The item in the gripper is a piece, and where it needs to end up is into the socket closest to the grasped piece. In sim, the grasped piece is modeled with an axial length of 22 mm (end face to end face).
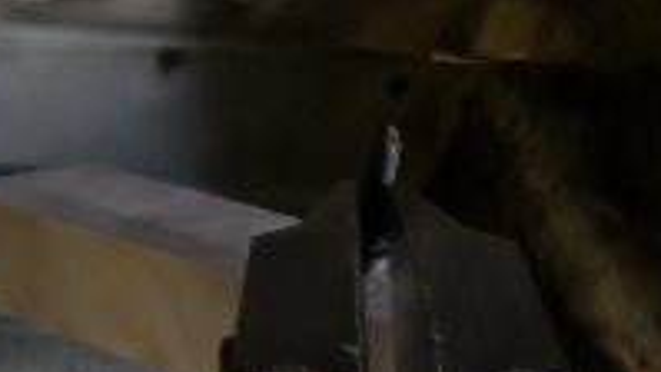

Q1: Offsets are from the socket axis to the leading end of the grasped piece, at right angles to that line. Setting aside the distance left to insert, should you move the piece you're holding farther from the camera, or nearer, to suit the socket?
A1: Farther
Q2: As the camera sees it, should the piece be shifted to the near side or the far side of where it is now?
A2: the far side
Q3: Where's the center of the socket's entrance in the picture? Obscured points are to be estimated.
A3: (346, 281)
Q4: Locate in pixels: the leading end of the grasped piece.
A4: (362, 264)
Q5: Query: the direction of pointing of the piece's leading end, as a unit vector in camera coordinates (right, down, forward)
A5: [-0.14, 0.85, 0.50]
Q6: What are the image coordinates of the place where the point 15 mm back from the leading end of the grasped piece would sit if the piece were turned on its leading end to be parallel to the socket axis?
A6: (380, 167)
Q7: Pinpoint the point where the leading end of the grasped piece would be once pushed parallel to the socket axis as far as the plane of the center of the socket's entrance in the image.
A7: (357, 295)
